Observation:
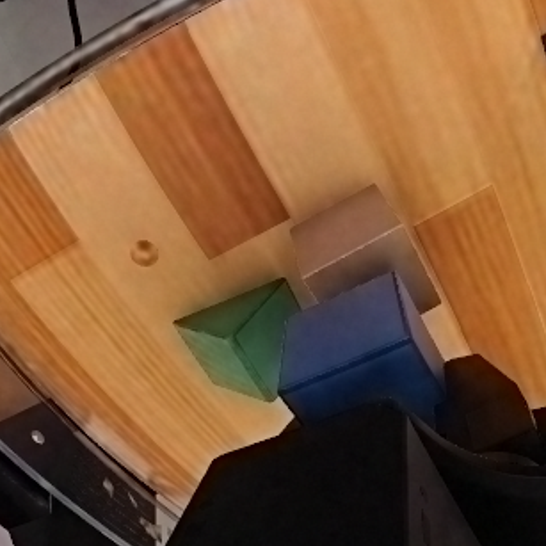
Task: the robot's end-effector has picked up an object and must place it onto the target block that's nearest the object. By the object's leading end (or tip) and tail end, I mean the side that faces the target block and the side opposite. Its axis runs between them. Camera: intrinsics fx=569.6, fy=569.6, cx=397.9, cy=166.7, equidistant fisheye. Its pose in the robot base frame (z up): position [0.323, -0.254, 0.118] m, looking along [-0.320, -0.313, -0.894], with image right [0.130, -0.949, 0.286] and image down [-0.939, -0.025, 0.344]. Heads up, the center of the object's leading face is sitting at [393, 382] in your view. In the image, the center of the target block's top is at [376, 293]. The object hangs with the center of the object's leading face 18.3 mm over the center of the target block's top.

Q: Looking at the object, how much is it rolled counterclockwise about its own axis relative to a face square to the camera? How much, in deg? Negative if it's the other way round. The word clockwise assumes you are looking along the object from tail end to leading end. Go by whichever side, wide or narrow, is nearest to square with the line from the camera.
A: +18
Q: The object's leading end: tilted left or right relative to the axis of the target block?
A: Right
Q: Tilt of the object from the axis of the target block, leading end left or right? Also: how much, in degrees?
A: Right, 9°
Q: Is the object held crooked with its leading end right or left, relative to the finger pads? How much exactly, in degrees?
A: 0°
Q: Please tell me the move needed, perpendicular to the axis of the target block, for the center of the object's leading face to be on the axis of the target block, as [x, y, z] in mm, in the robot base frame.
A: [16.0, 1.6, 0.0]
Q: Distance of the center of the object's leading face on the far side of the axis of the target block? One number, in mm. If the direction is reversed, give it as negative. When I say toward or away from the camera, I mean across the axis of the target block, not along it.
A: +15
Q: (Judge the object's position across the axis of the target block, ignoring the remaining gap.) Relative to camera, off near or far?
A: Far
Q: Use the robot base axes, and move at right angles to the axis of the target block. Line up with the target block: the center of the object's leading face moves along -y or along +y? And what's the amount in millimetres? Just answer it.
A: +y, 2 mm
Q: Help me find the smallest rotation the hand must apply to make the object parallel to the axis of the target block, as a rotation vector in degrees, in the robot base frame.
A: [11, -3, 0]
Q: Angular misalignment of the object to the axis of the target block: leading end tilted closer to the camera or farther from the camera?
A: Farther
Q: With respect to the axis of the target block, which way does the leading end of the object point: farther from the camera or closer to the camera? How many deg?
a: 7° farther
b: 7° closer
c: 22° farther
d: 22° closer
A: a
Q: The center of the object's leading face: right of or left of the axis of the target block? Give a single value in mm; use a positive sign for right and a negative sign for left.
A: -6
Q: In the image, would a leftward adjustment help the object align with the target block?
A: No
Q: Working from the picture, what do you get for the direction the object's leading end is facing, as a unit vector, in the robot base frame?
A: [-0.05, -0.19, -0.98]
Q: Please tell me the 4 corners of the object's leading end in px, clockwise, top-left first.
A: [284, 316], [395, 267], [485, 433], [392, 470]
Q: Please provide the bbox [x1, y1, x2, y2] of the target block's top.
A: [299, 222, 445, 355]
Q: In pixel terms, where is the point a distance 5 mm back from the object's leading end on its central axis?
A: [395, 395]
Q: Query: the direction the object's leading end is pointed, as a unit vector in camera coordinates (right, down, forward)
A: [-0.11, -0.29, 0.95]
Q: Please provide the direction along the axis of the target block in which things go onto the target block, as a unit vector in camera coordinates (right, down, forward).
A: [-0.29, -0.34, 0.89]
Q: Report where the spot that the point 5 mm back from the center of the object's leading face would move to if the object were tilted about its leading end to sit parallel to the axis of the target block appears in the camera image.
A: [399, 395]
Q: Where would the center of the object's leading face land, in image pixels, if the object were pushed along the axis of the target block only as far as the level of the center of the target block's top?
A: [375, 340]
